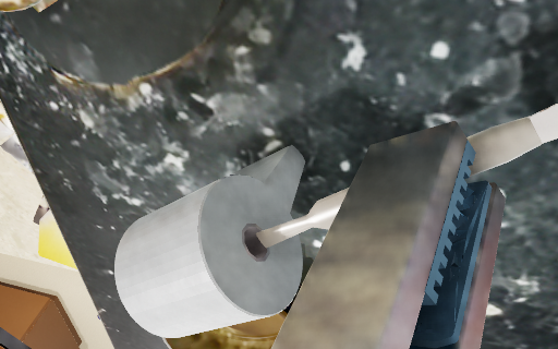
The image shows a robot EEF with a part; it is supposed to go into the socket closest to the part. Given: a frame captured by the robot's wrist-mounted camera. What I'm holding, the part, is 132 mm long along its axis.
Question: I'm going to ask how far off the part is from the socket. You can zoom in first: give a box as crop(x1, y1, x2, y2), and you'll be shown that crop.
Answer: crop(210, 150, 350, 290)
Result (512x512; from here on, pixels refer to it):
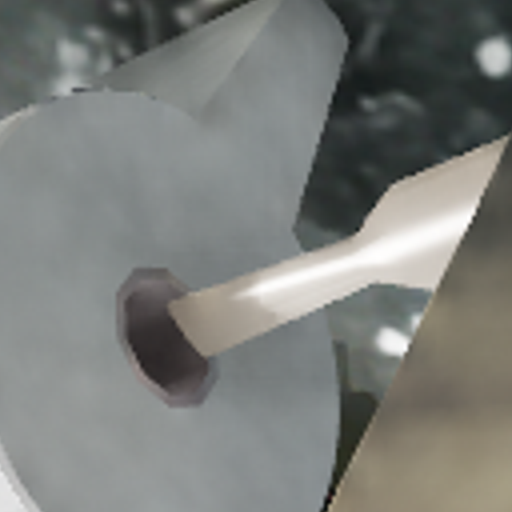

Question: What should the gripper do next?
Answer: Tilt the part's back end 6° toward the camera, pivoting on its leading end. Shift the part 2 mm away from the camera. Then guide it straight in.
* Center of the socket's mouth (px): (168, 336)
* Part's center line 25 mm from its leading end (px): (439, 228)
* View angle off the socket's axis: 48°
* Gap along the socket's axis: 4 mm
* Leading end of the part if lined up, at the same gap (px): (198, 325)
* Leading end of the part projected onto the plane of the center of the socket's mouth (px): (156, 341)
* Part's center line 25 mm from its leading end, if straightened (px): (427, 244)
